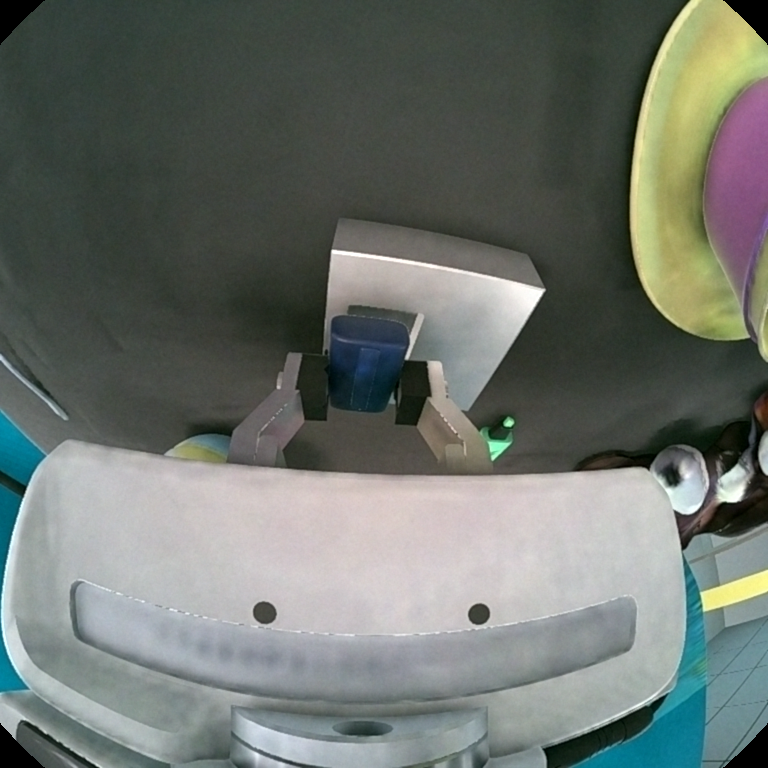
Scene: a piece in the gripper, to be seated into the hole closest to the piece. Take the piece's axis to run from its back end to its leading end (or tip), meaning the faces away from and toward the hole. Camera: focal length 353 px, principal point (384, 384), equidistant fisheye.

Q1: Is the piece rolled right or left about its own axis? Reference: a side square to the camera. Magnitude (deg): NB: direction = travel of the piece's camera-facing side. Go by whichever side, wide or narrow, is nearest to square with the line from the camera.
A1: Right, 5°
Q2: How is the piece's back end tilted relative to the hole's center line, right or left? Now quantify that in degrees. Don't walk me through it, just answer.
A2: 0°
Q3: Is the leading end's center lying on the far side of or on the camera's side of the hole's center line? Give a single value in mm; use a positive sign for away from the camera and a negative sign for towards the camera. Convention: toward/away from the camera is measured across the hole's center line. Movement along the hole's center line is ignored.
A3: -3.4
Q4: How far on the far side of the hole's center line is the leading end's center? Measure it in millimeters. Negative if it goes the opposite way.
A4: -3.4
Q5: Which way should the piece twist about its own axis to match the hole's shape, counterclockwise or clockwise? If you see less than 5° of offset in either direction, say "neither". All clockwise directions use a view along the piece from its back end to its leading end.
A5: neither
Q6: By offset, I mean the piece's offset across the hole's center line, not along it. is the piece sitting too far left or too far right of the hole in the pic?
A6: too far left
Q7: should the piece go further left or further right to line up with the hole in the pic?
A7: further right
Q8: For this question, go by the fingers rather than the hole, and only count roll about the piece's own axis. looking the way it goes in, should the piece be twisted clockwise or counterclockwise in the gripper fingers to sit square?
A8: counterclockwise
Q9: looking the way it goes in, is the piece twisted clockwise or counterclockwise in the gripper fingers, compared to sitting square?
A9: clockwise
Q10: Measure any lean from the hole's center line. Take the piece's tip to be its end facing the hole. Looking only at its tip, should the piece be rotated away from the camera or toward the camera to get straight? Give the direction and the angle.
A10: Toward the camera, 2°
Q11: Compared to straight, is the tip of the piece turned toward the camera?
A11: No
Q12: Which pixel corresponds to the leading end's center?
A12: (363, 354)
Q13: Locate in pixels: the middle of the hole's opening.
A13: (377, 347)
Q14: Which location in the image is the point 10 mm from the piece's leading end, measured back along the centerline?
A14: (362, 376)
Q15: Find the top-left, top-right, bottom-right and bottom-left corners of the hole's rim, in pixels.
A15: (348, 303), (425, 314), (400, 382), (338, 375)
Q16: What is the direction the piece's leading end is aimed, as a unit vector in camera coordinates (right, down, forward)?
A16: [0.00, -0.78, 0.63]
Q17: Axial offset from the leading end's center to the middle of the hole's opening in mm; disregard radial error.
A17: 6.9 mm
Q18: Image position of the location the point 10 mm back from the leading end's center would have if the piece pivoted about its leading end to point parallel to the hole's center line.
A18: (362, 377)
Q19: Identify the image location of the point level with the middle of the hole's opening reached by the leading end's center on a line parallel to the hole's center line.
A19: (364, 340)
